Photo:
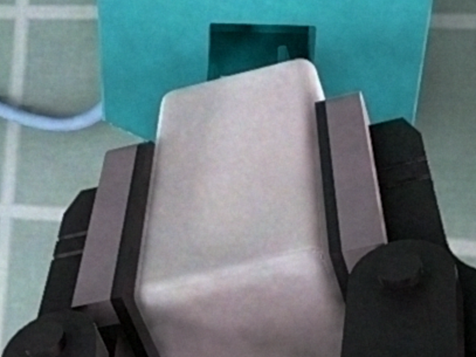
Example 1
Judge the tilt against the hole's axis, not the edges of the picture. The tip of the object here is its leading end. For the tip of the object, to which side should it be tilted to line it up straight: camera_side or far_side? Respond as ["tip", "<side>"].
["tip", "camera_side"]
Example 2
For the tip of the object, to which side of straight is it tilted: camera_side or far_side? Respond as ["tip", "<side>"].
["tip", "far_side"]
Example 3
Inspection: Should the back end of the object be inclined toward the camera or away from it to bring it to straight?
The back end should be inclined 3° away from the camera.
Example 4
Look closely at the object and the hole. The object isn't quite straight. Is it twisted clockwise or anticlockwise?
anticlockwise
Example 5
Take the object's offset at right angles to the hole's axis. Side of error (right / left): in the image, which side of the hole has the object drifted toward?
Left
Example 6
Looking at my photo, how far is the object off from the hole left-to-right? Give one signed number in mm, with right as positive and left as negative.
-1.8 mm
